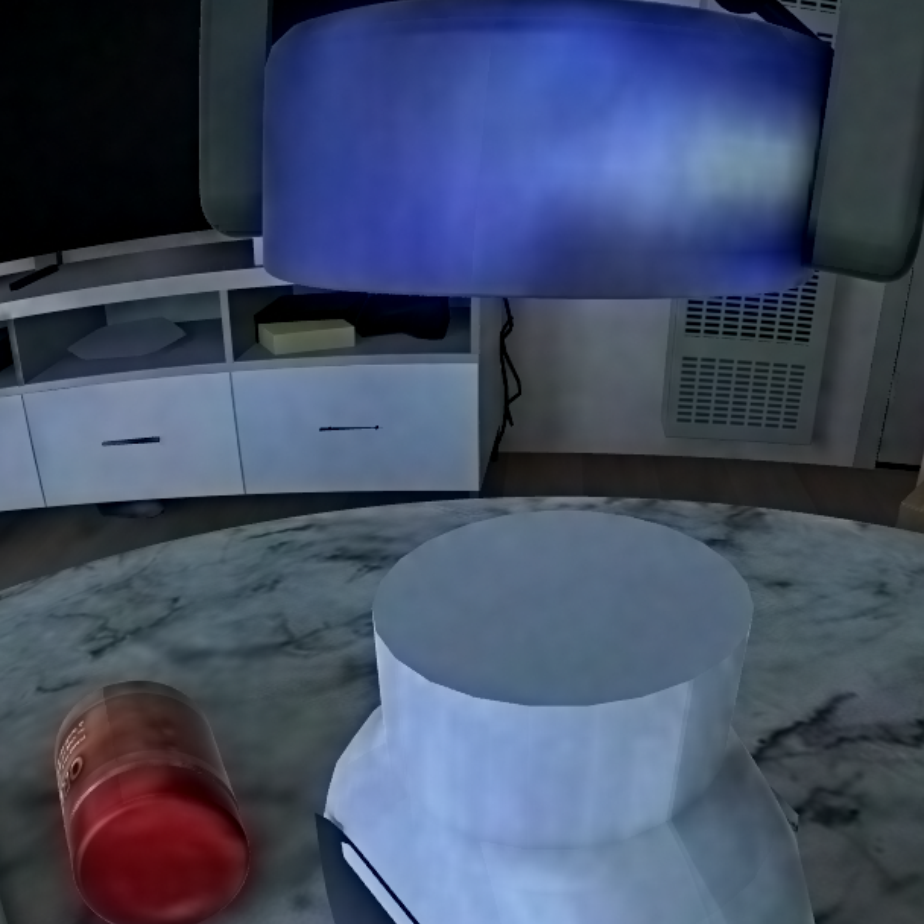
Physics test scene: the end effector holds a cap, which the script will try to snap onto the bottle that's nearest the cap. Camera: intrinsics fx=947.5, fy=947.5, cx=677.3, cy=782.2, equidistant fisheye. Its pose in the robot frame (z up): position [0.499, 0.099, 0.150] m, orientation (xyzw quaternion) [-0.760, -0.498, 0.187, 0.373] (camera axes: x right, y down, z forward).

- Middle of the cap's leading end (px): [541, 249]
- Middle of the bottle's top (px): [561, 588]
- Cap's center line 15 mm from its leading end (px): [554, 45]
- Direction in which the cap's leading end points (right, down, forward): [-0.09, 0.76, 0.64]
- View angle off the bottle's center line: 60.6°
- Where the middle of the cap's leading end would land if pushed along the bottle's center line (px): [533, 639]
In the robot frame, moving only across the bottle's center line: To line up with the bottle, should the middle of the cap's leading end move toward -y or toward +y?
+y
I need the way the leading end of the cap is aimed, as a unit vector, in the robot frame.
[0.00, -0.01, -1.00]
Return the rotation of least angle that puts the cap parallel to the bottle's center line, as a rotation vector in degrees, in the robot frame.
[1, 0, 0]
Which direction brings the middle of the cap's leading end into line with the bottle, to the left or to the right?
Right
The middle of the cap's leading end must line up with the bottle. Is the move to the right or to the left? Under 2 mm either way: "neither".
Right
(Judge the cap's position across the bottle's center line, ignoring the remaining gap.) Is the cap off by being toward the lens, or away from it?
Toward the lens, 9 mm.
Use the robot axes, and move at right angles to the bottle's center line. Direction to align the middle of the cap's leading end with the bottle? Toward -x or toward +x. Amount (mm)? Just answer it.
-x, 8 mm
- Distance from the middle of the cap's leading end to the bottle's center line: 9 mm
